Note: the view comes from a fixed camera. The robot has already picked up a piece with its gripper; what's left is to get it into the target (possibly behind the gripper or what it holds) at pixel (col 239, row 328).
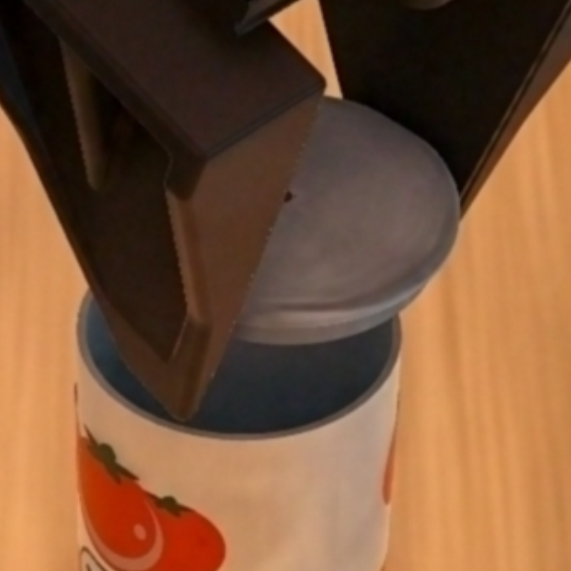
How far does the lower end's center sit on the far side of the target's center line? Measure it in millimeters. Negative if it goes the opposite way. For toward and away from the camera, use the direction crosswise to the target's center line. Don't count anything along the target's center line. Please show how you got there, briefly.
Lower end at (282, 241), target at (239, 328)
Gap along the axis ≈ 20.5 mm
Pushed straight in, it lands at (277, 356)
Its miss has a component of 26.2 px toward the camera
Scale that way ≈ 4.94 px/mm
Offset = 26.2 / 4.94 = 5.3 mm
Final answer: -5.3
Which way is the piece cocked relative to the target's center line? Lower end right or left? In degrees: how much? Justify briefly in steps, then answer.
Lower end at (282, 241)
10 mm back along its center line: (284, 182)
If it were straight, that would be at (284, 182)
The difference has a component of 0.3 px left
At about 7.69 px/mm, that's 0.3 / 7.69 = 0.0 mm
Its tail end leans asin(0.0 / 10) = 0° that way
Final answer: 0°
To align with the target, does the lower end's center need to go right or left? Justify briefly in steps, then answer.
Lower end at (282, 241), target at (239, 328)
Gap along the axis ≈ 20.5 mm
Pushed straight in, it lands at (277, 356)
Its miss has a component of 39.5 px right
Scale that way ≈ 7.37 px/mm
Offset = 39.5 / 7.37 = 5.4 mm
Final answer: Left
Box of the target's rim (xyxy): [85, 228, 392, 434]
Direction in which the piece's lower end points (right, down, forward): [-0.01, 0.73, 0.68]
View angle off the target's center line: 48°
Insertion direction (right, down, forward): [-0.02, 0.74, 0.68]
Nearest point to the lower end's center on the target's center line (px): (242, 213)
